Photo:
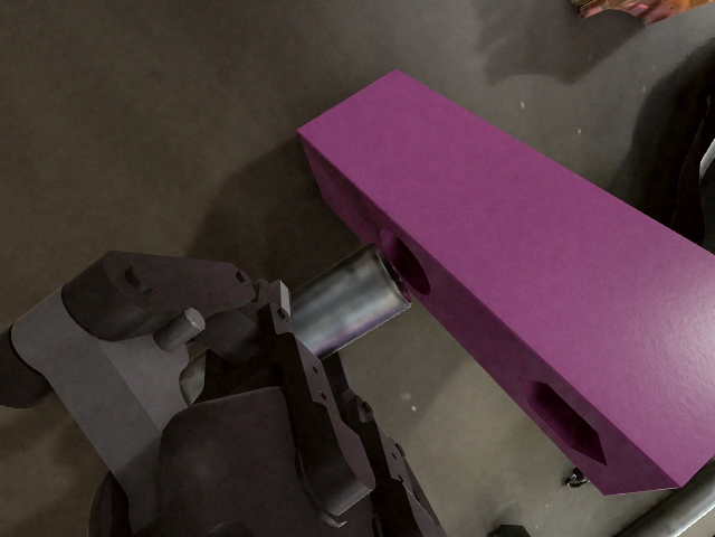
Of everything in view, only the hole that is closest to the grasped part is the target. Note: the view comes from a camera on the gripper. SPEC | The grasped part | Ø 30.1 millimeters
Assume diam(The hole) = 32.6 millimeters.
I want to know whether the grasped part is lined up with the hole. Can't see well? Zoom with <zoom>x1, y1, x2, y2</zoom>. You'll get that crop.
<zoom>270, 170, 500, 400</zoom>
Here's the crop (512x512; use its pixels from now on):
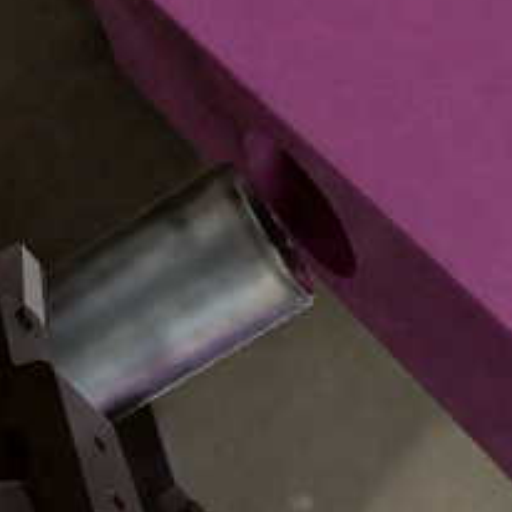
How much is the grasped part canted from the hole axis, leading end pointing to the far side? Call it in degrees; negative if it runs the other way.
-21
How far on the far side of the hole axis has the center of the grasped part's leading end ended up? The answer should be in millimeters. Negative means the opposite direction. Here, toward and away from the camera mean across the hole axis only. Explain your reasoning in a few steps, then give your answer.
Leading end at (271, 228), hole at (297, 205)
Gap along the axis ≈ 7.6 mm
Pushed straight in, it lands at (304, 203)
Its miss has a component of 6.6 px to the near side
Scale that way ≈ 1.53 px/mm
Offset = 6.6 / 1.53 = 4.3 mm
=> -4.3
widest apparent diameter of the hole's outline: 178 px
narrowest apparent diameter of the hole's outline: 49 px
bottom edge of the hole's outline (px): (350, 278)
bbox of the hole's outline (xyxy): [244, 132, 356, 277]
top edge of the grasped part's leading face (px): (226, 156)
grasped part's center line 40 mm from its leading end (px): (91, 340)
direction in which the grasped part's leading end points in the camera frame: [0.83, -0.53, -0.20]
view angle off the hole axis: 74 degrees
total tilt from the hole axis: 21 degrees
